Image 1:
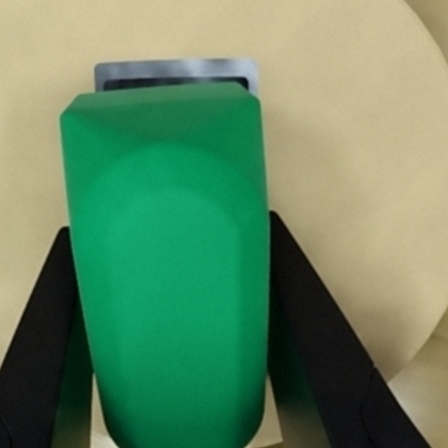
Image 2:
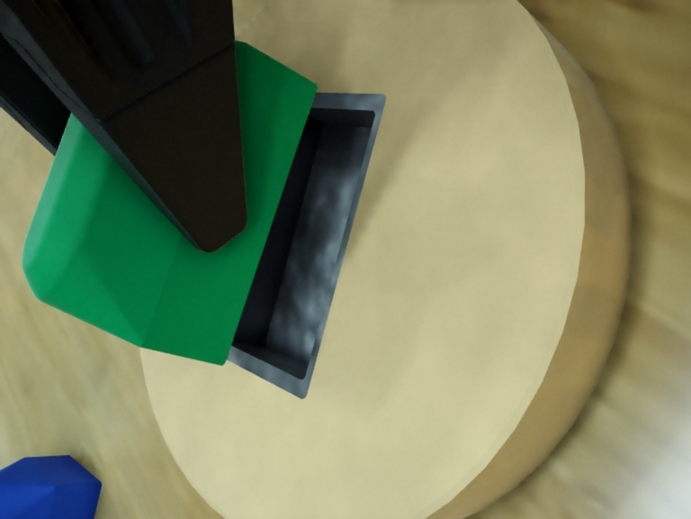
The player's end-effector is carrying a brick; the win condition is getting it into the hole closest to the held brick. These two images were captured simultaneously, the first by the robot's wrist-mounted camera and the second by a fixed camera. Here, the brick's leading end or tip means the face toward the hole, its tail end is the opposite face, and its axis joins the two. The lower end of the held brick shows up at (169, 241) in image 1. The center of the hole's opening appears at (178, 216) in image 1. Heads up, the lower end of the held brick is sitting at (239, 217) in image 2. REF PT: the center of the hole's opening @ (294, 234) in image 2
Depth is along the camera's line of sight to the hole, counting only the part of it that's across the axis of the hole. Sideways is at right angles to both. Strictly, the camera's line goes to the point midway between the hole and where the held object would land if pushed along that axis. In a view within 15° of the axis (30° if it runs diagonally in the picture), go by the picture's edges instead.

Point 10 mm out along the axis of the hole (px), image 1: (172, 228)
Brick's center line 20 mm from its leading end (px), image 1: (173, 288)
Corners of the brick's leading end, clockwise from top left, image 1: (73, 94), (240, 81), (244, 358), (112, 369)
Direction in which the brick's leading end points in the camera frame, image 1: [-0.05, -0.42, 0.91]
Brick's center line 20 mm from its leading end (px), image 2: (160, 186)
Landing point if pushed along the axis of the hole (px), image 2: (293, 232)
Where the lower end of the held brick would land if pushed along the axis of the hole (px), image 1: (179, 217)

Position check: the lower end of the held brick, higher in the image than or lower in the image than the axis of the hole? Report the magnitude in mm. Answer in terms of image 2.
0.3 mm higher

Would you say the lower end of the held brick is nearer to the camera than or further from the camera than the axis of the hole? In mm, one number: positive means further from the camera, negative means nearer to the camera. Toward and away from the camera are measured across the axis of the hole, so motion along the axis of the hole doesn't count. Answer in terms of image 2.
0.4

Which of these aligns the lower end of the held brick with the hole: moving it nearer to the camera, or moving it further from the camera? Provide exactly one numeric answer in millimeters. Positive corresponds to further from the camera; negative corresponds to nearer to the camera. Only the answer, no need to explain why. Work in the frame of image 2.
-0.4

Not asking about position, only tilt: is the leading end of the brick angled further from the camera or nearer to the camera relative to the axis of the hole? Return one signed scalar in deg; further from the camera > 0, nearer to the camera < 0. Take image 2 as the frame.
-10.5

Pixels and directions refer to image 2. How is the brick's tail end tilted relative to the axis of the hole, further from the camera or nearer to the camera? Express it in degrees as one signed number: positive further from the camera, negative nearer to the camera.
10.5

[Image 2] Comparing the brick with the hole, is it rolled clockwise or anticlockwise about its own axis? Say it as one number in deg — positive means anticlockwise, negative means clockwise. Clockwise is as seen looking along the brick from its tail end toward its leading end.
2.0

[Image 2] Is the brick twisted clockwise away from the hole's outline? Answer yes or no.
No
